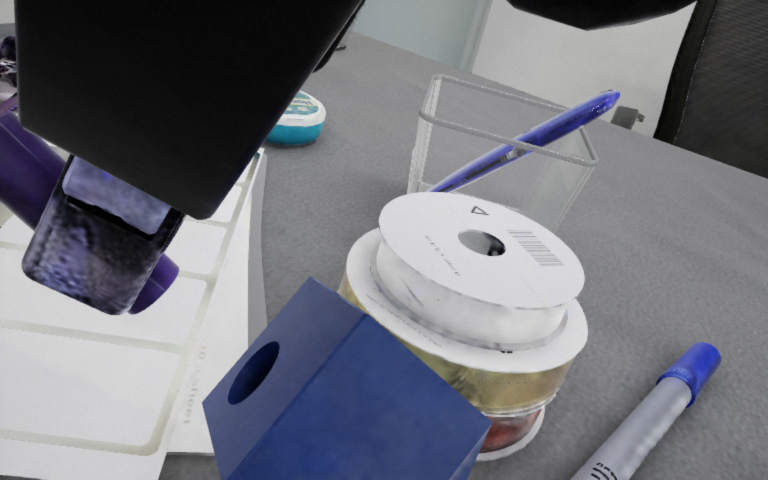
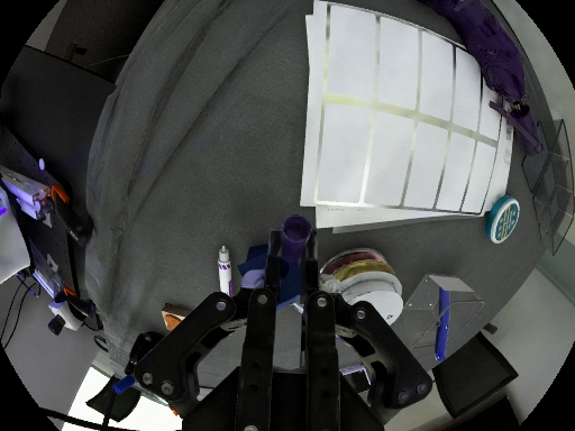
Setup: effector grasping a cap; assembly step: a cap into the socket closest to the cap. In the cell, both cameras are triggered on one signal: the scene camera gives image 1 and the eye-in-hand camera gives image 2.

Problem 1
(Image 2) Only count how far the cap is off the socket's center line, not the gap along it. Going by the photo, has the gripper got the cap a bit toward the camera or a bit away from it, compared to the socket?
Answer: A bit away from the camera, 4.6 mm.
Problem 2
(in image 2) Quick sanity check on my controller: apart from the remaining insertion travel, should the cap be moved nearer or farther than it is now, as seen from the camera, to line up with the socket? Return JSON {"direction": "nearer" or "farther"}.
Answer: {"direction": "nearer"}
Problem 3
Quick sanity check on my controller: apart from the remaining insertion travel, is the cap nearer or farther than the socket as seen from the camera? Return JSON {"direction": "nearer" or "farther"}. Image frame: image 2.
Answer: {"direction": "farther"}
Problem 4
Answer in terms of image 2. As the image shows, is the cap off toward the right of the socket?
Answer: Yes
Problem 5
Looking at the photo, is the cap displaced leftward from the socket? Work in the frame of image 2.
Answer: No
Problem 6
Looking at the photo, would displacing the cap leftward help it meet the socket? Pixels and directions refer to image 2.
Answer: Yes
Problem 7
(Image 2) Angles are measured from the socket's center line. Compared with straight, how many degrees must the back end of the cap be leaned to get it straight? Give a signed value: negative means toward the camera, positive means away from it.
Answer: +8°
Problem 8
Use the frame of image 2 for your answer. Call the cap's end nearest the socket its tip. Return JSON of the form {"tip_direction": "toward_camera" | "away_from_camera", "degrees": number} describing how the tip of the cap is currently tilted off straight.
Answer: {"tip_direction": "away_from_camera", "degrees": 8}
